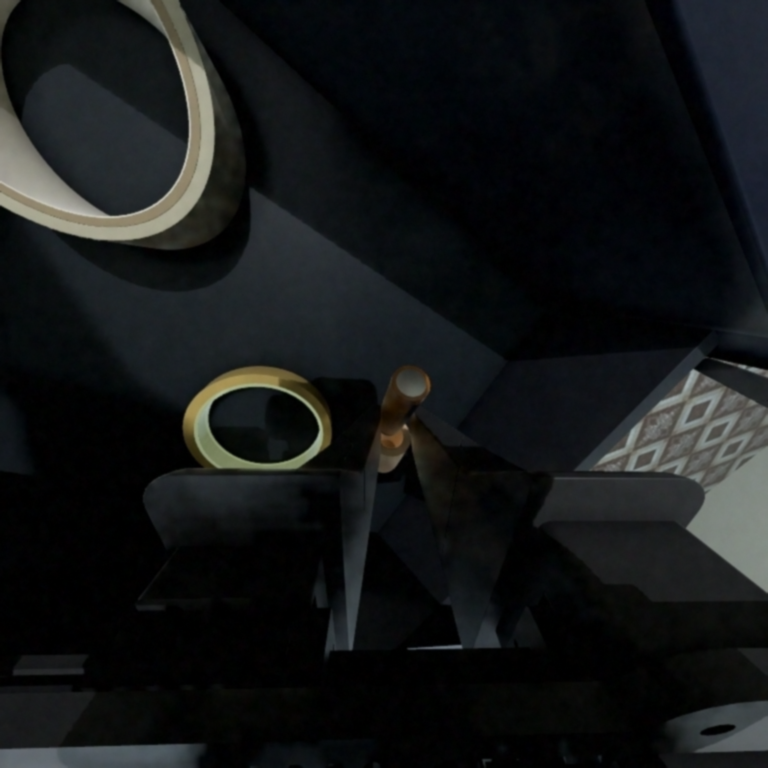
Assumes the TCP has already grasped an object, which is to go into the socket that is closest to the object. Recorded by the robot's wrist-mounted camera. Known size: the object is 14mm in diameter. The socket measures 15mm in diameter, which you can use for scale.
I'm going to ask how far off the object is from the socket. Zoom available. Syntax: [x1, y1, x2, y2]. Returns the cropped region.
[330, 350, 440, 460]
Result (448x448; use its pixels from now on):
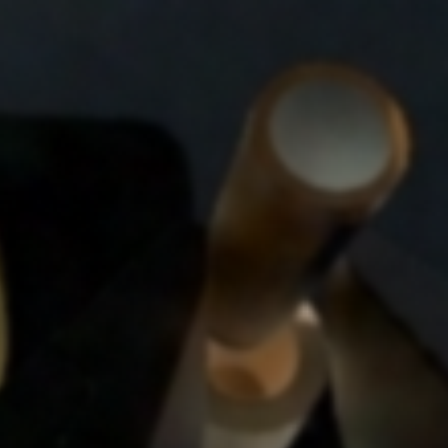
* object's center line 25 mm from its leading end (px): (274, 235)
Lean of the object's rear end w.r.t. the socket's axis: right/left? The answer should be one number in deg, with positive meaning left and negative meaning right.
-4
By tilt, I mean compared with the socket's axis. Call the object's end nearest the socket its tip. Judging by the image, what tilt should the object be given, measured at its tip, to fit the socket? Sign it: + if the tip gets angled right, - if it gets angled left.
4°
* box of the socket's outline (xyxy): [199, 304, 297, 401]
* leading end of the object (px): (238, 301)
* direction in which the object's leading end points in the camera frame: [-0.14, 0.44, 0.89]
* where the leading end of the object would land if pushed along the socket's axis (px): (223, 348)
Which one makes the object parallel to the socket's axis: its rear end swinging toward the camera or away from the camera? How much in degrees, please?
3° away
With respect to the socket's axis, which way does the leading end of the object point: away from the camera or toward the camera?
away
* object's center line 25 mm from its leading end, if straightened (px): (264, 218)
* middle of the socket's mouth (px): (248, 351)
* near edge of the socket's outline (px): (232, 397)
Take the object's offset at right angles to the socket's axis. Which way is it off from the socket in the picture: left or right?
Left
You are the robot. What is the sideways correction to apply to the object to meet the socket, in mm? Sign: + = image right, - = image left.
+3.7 mm
